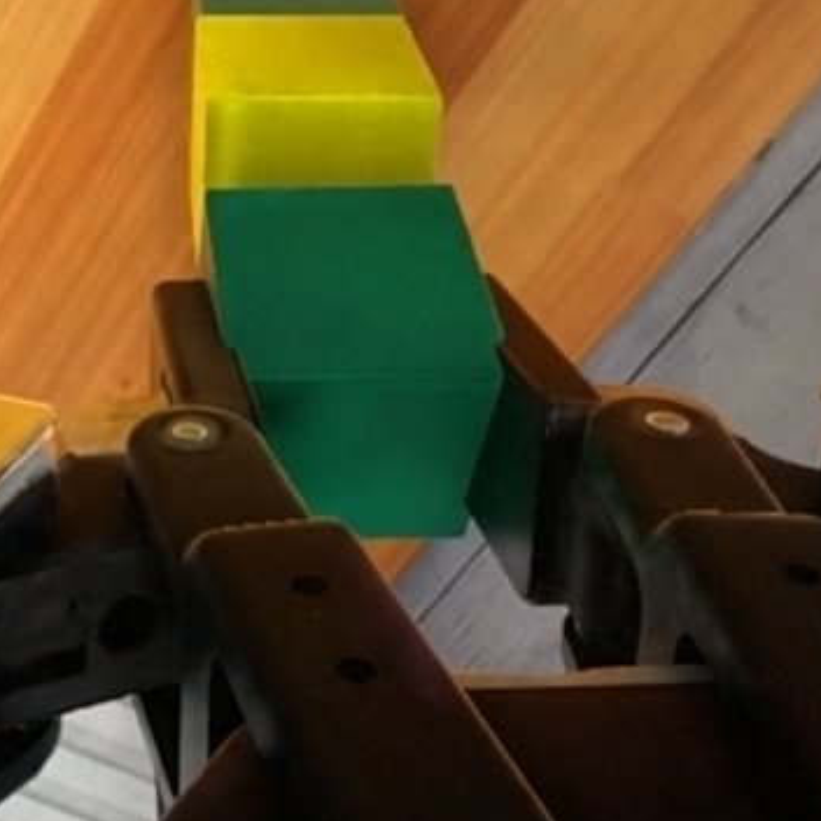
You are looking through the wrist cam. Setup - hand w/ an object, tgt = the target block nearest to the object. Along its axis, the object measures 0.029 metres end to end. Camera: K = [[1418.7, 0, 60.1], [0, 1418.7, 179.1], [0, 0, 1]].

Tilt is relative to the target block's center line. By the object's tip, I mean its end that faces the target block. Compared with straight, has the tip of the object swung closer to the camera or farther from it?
closer
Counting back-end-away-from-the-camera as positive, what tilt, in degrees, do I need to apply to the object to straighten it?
-15 degrees
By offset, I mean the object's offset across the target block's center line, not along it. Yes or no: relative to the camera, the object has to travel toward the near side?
Yes
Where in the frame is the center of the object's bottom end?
(314,271)
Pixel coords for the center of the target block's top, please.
(317,203)
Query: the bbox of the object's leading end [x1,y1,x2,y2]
[189, 181, 454, 351]
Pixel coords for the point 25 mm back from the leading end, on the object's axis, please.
(349,435)
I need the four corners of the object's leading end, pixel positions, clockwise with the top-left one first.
(203,185), (454,181), (414,347), (189,351)
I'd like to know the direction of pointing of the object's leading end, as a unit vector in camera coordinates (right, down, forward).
[-0.02, -0.67, 0.74]
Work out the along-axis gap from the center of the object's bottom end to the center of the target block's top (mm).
10.2 mm
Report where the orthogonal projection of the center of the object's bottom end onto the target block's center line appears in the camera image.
(327,243)
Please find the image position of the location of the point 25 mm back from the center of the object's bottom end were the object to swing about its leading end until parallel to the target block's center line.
(342,392)
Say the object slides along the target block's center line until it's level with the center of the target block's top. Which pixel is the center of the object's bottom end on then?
(305,230)
